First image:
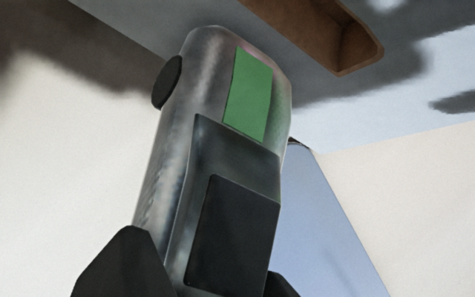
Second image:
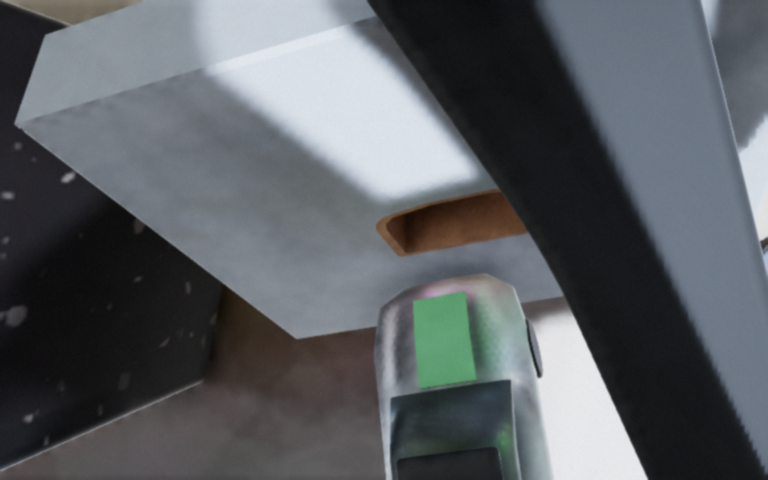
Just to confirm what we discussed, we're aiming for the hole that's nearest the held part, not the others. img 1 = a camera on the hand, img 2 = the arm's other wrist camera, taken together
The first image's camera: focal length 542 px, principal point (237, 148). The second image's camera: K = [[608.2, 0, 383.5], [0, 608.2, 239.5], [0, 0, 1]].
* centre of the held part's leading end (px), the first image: (244, 47)
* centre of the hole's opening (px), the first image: (318, 26)
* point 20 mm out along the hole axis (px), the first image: (301, 130)
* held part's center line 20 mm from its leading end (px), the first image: (218, 152)
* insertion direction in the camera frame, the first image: [0.19, -0.90, 0.39]
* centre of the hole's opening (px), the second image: (472, 220)
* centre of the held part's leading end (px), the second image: (444, 283)
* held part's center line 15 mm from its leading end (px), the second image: (456, 374)
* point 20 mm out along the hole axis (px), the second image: (488, 347)
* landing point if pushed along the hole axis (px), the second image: (441, 258)
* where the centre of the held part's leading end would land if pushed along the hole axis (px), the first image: (249, 24)
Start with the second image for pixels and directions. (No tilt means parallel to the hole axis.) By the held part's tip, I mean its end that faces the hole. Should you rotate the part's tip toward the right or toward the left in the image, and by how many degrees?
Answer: Toward the right, 1.9°
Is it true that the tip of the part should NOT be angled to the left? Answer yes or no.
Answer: yes
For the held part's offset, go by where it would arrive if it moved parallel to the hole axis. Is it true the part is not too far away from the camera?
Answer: No
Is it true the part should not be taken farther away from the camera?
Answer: Yes
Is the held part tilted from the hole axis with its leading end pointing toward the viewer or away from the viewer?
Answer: toward
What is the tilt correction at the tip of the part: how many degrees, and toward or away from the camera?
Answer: 3.4° away from the camera
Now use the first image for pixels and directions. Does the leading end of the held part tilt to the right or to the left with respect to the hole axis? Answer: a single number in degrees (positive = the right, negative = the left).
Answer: +1.3
